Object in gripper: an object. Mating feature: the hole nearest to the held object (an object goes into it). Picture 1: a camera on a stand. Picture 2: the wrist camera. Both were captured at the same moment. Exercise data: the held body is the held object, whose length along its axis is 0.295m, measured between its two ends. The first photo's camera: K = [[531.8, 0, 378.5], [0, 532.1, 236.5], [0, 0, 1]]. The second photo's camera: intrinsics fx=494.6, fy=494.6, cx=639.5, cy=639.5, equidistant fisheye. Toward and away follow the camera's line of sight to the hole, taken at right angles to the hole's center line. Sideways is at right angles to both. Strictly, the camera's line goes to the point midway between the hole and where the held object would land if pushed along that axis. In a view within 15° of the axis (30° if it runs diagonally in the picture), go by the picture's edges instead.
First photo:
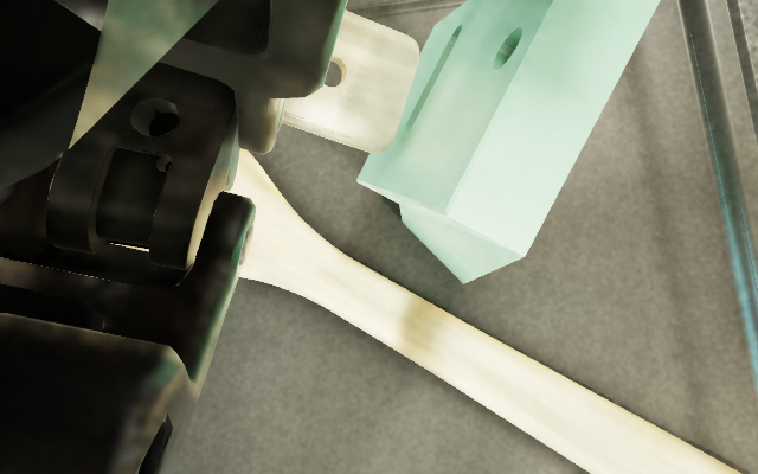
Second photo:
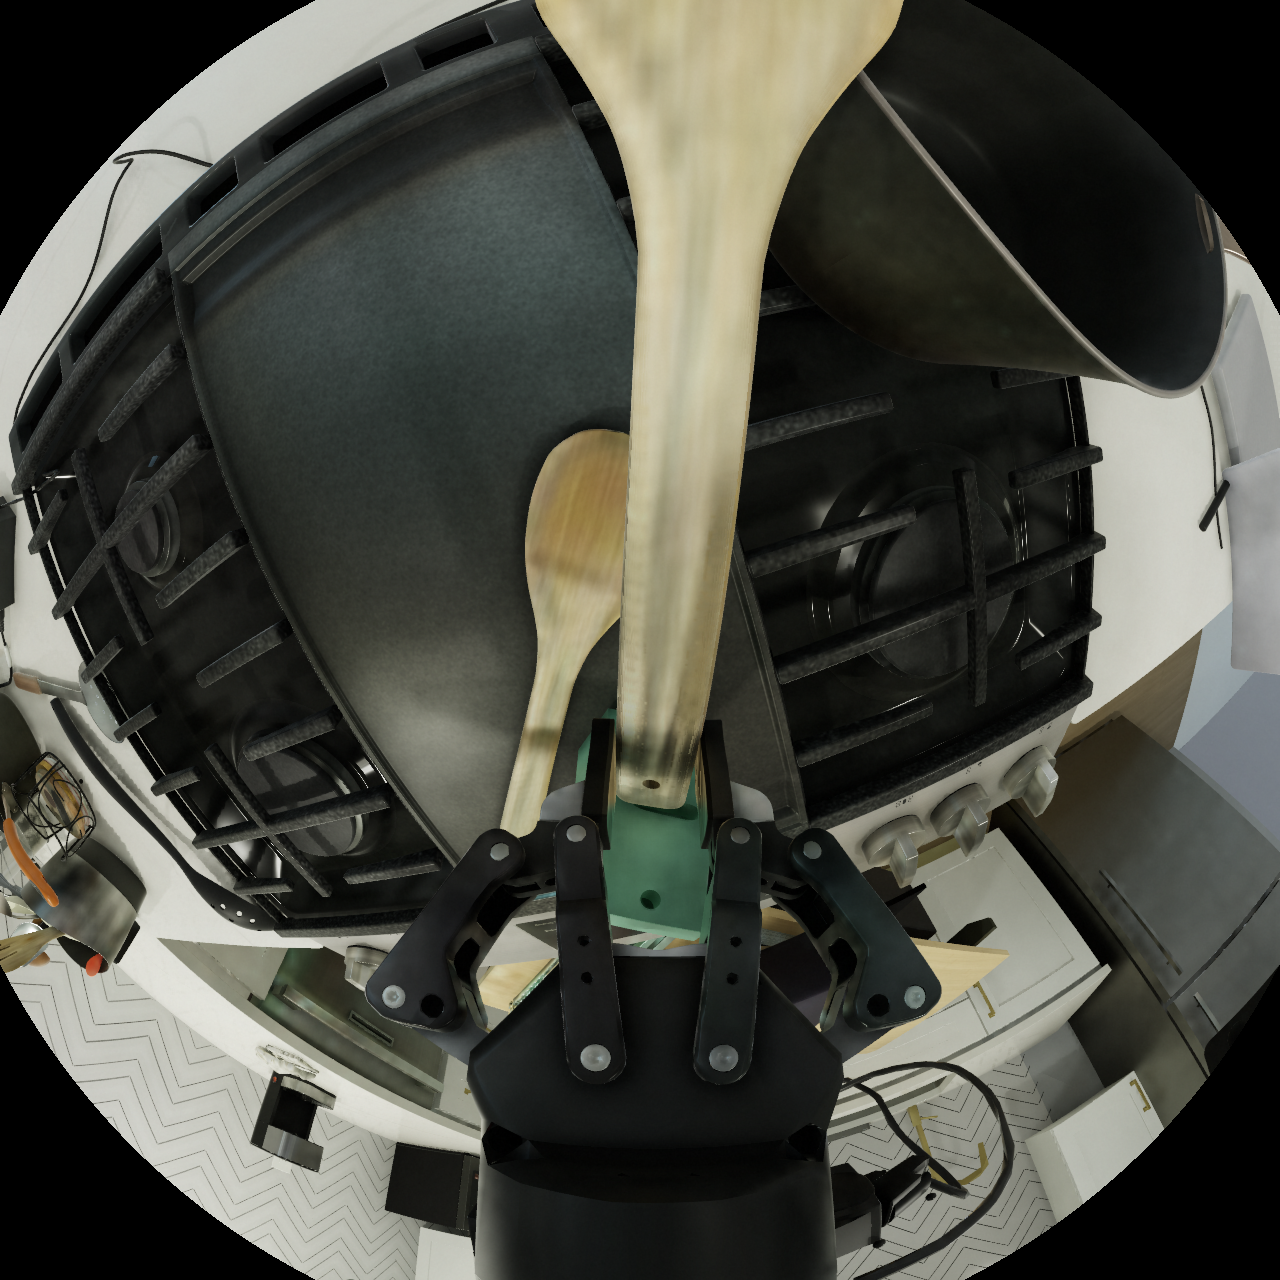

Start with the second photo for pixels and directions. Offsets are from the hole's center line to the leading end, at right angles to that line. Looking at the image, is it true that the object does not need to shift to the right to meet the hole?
No
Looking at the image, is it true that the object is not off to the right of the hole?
Yes
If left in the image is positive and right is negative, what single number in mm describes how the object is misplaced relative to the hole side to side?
+7 mm
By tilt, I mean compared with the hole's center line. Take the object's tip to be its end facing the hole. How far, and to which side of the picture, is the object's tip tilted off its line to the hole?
8° to the right
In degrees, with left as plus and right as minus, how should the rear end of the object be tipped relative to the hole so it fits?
-8°
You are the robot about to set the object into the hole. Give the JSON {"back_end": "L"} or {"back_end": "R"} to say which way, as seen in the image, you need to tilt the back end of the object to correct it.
{"back_end": "R"}
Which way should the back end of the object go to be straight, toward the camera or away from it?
Away from the camera, by 8°.
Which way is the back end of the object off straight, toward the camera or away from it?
Toward the camera, by 8°.
